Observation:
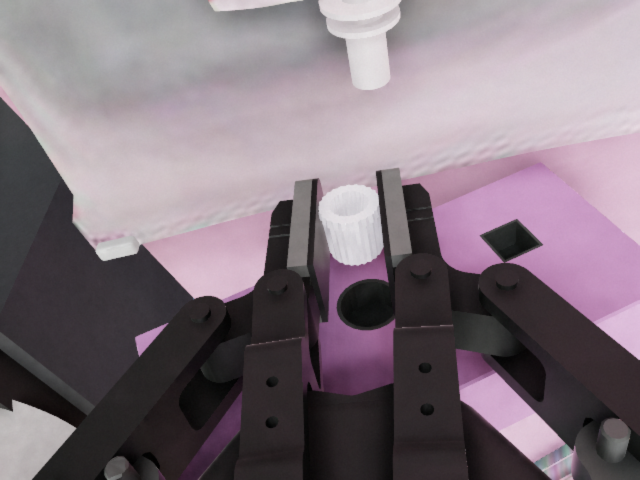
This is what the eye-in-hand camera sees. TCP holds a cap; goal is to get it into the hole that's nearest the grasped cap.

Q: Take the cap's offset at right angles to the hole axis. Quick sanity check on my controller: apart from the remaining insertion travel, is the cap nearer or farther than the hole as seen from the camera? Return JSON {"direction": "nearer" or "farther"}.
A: {"direction": "farther"}
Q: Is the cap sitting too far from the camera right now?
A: Yes
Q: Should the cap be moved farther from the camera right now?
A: No
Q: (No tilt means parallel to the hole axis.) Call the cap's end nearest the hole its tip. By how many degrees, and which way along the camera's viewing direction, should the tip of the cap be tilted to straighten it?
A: 4° away from the camera
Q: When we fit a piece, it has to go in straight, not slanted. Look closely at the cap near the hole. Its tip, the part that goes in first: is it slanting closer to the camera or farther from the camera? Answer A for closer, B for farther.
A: A
